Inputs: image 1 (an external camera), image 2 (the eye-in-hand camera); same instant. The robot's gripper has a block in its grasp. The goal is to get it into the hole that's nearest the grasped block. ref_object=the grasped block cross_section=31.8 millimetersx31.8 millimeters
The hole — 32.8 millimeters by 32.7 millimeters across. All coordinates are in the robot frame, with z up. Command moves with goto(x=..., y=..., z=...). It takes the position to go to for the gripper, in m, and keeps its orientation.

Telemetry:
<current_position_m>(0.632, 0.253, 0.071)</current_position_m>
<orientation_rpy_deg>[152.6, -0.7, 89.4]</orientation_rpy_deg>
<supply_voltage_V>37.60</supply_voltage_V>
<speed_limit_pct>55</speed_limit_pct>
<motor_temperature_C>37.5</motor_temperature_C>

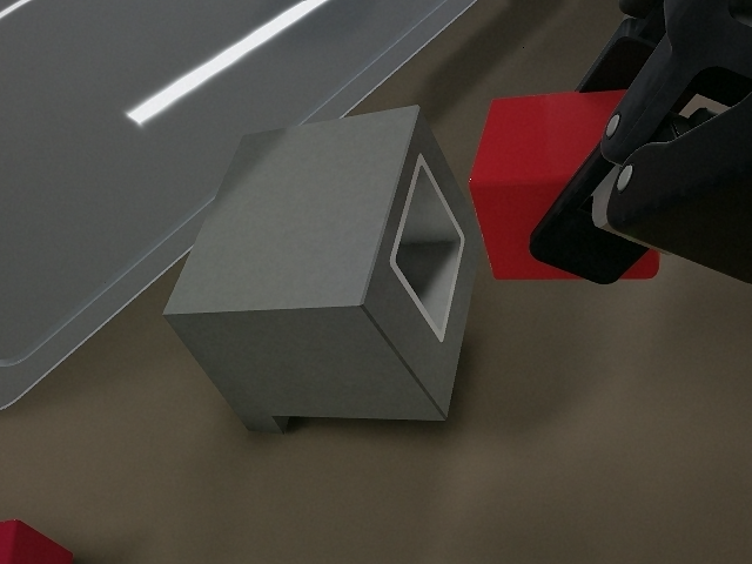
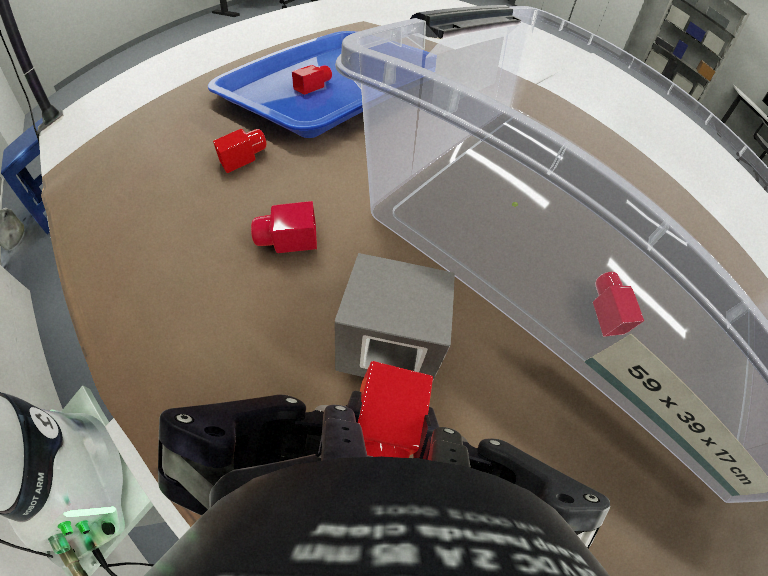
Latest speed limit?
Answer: 55%
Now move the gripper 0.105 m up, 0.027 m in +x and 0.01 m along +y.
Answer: goto(x=0.659, y=0.263, z=0.176)
